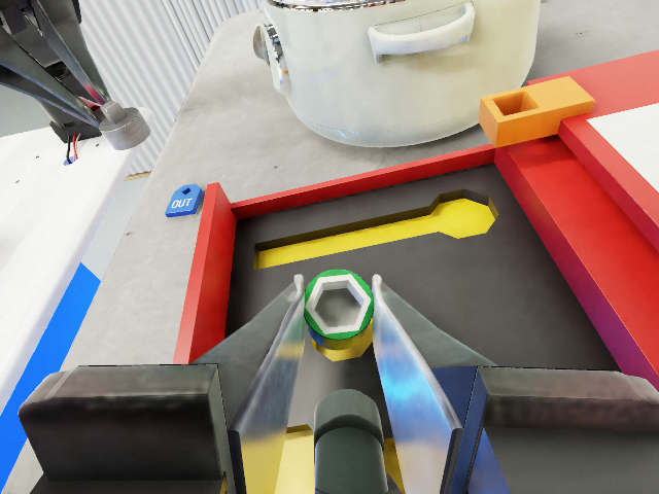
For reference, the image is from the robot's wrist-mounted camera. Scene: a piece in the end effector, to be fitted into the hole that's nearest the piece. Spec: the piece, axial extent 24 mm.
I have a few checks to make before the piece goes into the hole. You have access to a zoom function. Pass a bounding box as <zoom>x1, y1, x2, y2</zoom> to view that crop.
<zoom>270, 250, 420, 400</zoom>
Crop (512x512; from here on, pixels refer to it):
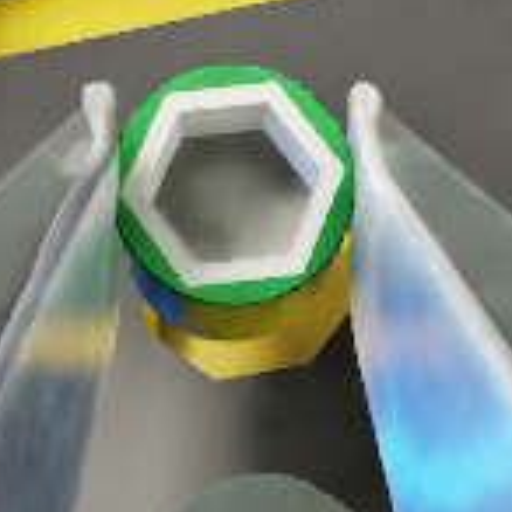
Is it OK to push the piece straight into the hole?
No. Tilt the piece's tail end 5° left and 22° away from the camera, pivoting on its leading end. Then push it straight in.
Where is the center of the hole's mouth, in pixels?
(249, 269)
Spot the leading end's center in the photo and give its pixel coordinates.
(228, 235)
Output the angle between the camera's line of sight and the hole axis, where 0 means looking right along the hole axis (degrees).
31°
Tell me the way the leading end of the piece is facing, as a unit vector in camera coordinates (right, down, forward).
[0.00, 0.37, 0.93]
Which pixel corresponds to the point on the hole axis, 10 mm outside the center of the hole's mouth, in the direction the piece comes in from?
(231, 223)
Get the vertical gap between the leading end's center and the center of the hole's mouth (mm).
8.2 mm
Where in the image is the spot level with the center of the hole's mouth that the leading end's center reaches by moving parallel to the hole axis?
(243, 273)
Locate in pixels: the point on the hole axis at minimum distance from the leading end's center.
(234, 231)
